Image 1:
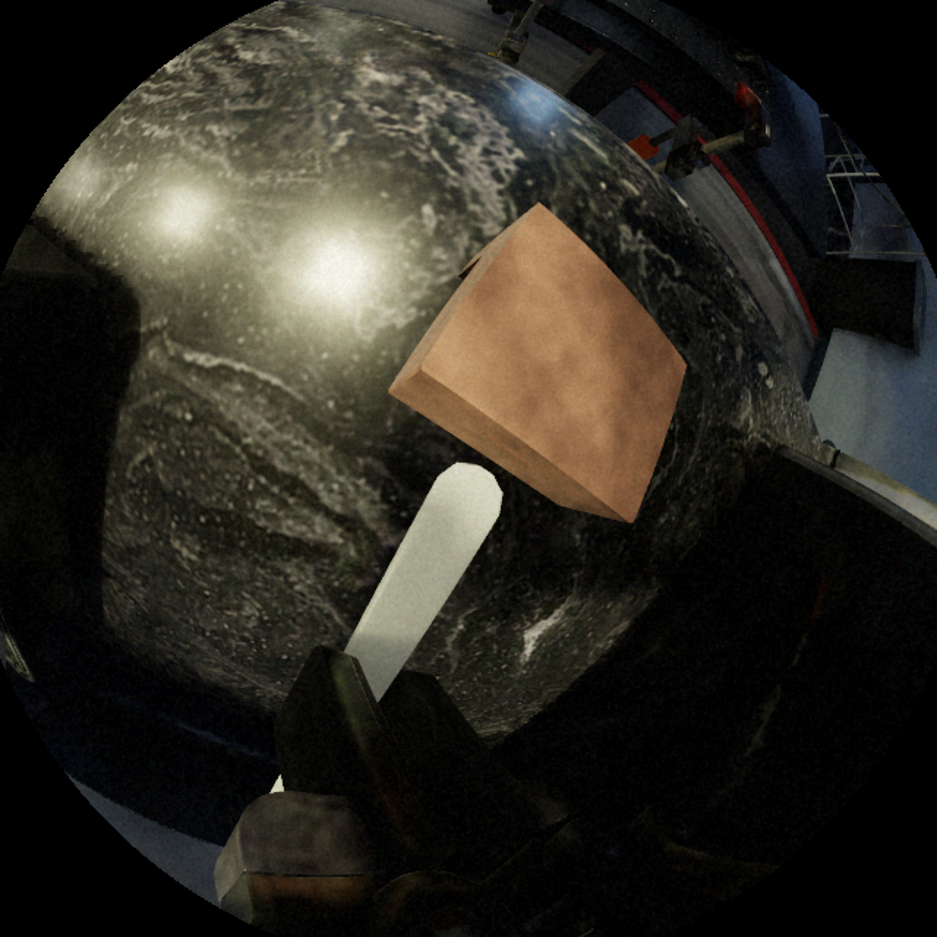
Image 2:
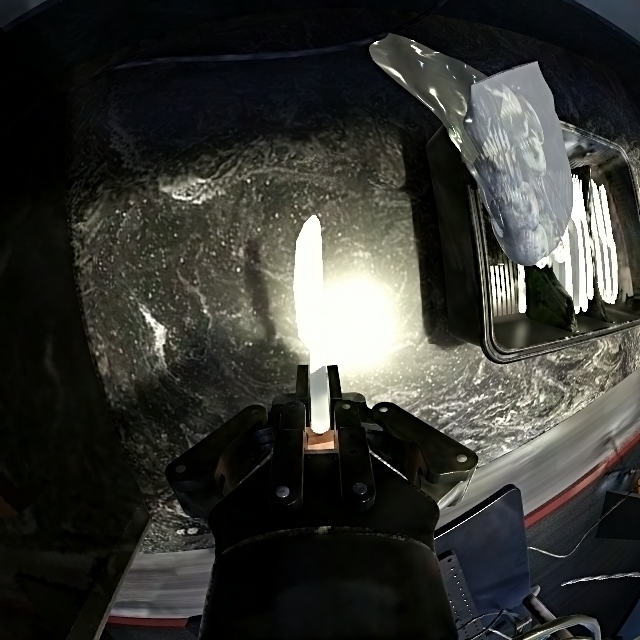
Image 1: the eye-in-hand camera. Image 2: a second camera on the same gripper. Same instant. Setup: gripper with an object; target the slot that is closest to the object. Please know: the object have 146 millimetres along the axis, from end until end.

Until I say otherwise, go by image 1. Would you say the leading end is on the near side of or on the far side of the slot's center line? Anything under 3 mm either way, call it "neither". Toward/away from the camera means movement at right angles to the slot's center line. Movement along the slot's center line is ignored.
Near side
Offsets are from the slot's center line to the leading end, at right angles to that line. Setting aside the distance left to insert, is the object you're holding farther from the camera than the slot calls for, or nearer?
Nearer
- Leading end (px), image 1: (484, 469)
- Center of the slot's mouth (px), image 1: (512, 452)
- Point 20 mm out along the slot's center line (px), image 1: (461, 548)
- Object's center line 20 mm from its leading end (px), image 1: (425, 575)
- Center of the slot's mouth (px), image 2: (313, 436)
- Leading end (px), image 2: (321, 432)
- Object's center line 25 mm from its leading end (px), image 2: (319, 405)
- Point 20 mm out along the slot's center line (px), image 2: (311, 415)
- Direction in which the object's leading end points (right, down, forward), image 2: [0.06, 0.90, 0.42]
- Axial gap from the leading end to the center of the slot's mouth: 6.4 mm
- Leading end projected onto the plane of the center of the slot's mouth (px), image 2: (322, 438)
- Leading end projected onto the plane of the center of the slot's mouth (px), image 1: (502, 436)
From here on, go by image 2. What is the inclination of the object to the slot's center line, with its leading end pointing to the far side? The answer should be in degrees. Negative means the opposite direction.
-0.2
